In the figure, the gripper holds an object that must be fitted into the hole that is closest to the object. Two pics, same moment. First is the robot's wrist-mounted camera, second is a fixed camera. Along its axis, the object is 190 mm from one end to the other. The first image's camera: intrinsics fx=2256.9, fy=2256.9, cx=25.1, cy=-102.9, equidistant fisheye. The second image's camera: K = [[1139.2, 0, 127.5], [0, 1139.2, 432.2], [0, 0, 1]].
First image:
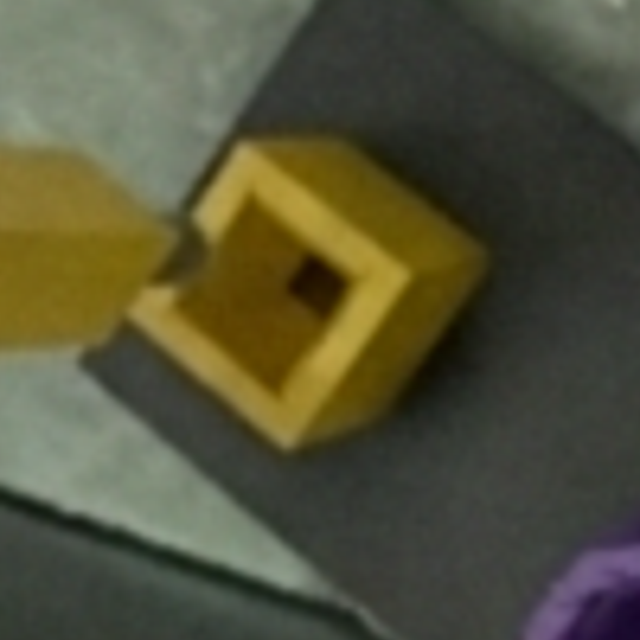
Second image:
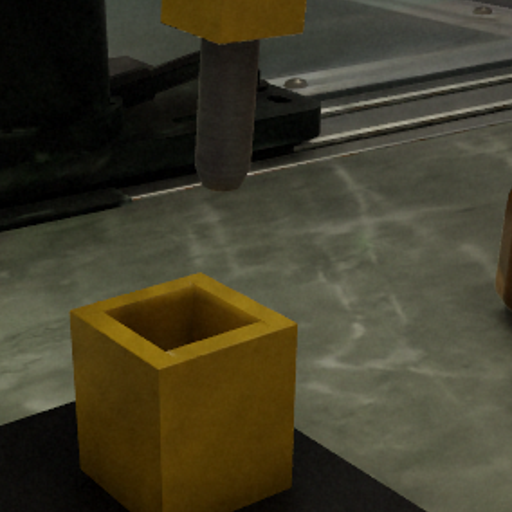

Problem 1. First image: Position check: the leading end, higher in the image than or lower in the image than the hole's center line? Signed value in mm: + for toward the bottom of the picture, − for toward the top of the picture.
-7
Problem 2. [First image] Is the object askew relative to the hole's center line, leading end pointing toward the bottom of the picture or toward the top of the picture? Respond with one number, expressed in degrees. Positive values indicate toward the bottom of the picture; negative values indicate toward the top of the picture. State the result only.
4
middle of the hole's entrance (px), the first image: (265, 295)
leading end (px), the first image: (186, 249)
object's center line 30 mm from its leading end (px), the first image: (53, 247)
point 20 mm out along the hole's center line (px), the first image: (191, 310)
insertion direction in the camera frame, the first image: [0.49, 0.08, 0.87]
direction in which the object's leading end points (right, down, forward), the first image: [0.49, 0.14, 0.86]
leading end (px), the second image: (221, 185)
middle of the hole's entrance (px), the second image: (181, 316)
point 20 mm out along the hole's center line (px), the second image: (178, 192)
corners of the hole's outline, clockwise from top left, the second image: (107, 311), (194, 286), (257, 320), (166, 349)
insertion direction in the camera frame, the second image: [0.04, 0.86, 0.50]
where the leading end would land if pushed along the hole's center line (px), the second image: (221, 321)
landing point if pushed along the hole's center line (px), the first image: (267, 238)
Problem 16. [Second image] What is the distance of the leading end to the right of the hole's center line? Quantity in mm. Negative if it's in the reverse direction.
6
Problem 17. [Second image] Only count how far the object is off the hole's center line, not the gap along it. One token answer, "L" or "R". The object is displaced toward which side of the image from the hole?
R
